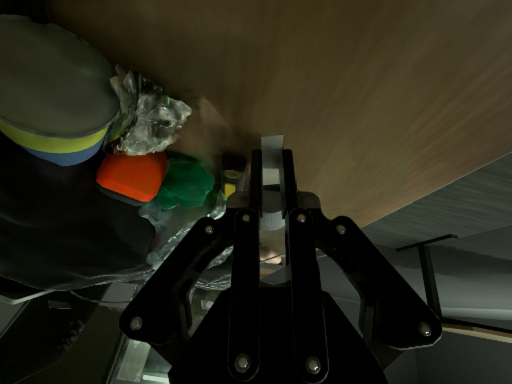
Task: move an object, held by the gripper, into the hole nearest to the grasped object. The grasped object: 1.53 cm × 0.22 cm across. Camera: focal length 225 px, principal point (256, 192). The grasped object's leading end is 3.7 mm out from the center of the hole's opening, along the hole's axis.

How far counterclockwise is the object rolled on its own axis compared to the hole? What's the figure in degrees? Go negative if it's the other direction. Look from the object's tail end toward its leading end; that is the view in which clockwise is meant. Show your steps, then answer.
Across its leading end, its midline runs from (259, 184) to (279, 182)
Matched to the hole, that would run from (259, 182) to (279, 184)
So it's rolled about 14° counterclockwise
Answer: 14

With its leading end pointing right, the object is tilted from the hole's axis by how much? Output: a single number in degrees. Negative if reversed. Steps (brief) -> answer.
Leading end at (269, 183)
50 mm back along its center line: (272, 141)
If it were straight, that would be at (270, 139)
The difference has a component of 1.4 px right
At about 1.79 px/mm, that's 1.4 / 1.79 = 0.8 mm
Its tail end leans asin(0.8 / 50) = 1° that way, so its leading end points left
Answer: -1

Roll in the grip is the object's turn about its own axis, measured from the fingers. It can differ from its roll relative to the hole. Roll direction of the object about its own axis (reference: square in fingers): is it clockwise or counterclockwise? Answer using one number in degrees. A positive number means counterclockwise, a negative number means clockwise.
6

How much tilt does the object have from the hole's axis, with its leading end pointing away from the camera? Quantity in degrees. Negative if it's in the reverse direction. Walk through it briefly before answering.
Leading end at (269, 183)
50 mm back along its center line: (272, 141)
If it were straight, that would be at (270, 139)
The difference has a component of 2.0 px towards the camera
At about 1.4 px/mm, that's 2.0 / 1.4 = 1.4 mm
Its tail end leans asin(1.4 / 50) = 2° that way, so its leading end points away from the camera
Answer: 2
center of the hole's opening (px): (269, 188)
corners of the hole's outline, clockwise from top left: (259, 184), (281, 187), (280, 191), (258, 189)
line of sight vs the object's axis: 28°
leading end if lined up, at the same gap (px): (269, 185)
